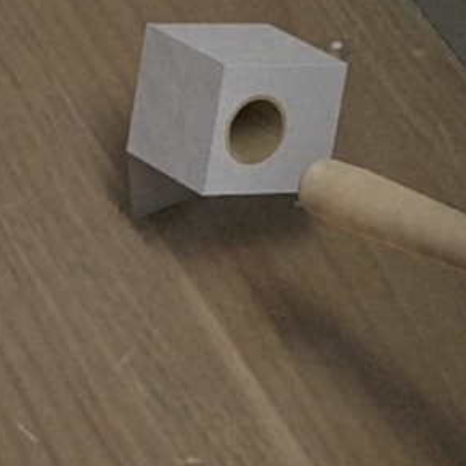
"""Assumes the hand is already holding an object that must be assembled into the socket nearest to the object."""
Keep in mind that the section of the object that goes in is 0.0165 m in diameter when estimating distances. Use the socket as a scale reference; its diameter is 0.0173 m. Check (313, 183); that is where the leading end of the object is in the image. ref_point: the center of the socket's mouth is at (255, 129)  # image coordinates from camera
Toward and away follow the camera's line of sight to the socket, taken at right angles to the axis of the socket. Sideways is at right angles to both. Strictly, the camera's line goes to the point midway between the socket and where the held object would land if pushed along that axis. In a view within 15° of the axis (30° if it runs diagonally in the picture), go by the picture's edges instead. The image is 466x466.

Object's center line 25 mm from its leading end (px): (377, 208)
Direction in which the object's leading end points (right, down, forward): [-0.62, -0.27, 0.74]
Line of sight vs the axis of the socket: 39°
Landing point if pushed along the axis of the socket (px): (246, 145)
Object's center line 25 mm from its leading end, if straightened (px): (368, 213)
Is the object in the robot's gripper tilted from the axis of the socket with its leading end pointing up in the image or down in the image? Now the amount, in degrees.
5° down
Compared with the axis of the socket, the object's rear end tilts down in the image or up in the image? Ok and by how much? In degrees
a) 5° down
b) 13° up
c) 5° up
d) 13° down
c
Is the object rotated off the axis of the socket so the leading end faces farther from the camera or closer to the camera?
Closer
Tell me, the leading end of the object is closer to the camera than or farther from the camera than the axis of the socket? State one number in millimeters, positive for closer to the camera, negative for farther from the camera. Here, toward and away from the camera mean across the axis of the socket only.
0
